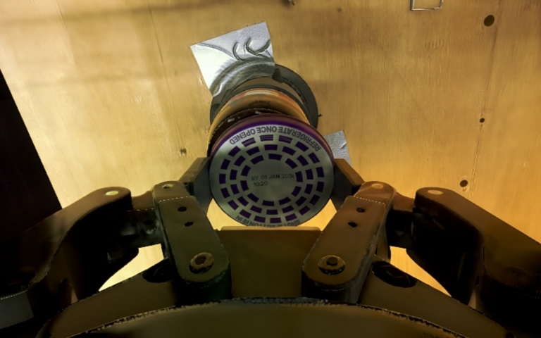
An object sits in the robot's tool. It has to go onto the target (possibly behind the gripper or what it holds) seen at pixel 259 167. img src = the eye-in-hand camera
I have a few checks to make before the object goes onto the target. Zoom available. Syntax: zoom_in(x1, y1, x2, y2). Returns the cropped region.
zoom_in(160, 70, 400, 310)
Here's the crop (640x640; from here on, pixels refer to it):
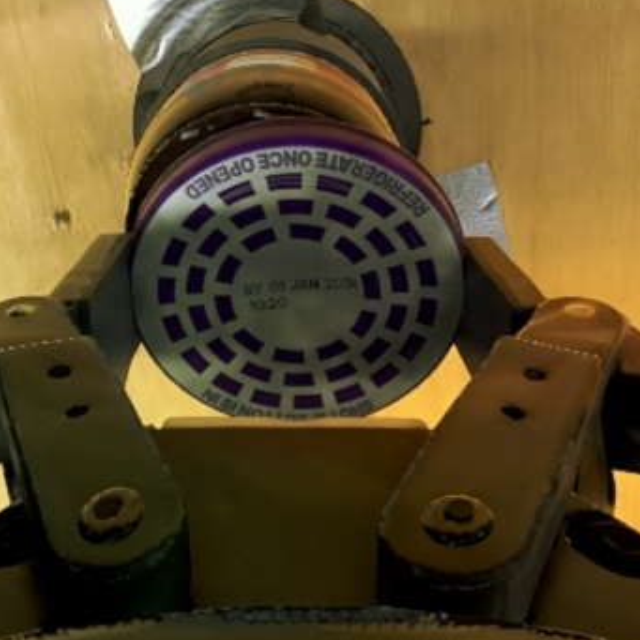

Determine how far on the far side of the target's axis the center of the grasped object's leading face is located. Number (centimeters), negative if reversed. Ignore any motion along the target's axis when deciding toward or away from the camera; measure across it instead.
+0.06

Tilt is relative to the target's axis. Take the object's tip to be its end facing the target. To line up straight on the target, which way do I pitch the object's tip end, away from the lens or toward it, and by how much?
Away from the lens, 9.3°

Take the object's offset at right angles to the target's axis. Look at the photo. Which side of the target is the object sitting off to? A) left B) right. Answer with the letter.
B

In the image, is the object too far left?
No

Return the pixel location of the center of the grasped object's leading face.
(297, 276)

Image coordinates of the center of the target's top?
(265, 260)

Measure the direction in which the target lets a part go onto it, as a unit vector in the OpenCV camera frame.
[-0.01, -0.37, 0.93]

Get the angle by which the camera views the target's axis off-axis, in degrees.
21.2°

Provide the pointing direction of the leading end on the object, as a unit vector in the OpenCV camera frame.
[0.01, -0.51, 0.86]

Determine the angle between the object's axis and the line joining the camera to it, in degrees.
31.6°

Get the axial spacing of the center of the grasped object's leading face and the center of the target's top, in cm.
0.70 cm

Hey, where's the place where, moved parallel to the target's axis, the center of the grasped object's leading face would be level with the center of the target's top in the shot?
(297, 263)

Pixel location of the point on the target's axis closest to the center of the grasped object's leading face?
(265, 272)
